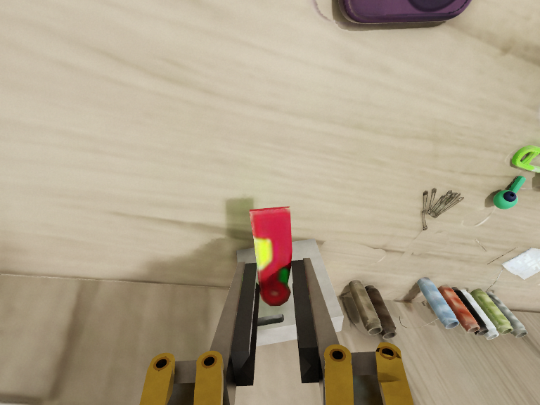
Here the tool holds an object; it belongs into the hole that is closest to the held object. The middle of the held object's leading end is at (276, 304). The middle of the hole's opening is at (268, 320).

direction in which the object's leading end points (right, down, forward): [0.07, 0.91, 0.41]
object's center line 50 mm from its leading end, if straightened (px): (272, 255)
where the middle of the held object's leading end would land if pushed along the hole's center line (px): (277, 323)
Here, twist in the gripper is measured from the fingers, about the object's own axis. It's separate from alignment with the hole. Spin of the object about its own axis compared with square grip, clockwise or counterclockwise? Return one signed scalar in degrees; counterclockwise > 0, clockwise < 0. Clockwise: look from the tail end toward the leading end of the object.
6
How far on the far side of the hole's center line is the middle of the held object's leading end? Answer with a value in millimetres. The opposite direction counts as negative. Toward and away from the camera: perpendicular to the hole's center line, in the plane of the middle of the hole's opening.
-3.3
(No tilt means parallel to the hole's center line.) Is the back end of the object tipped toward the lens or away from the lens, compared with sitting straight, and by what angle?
Away from the lens, 15°
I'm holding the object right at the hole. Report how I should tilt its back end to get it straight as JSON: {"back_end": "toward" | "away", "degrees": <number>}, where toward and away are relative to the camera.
{"back_end": "toward", "degrees": 15}
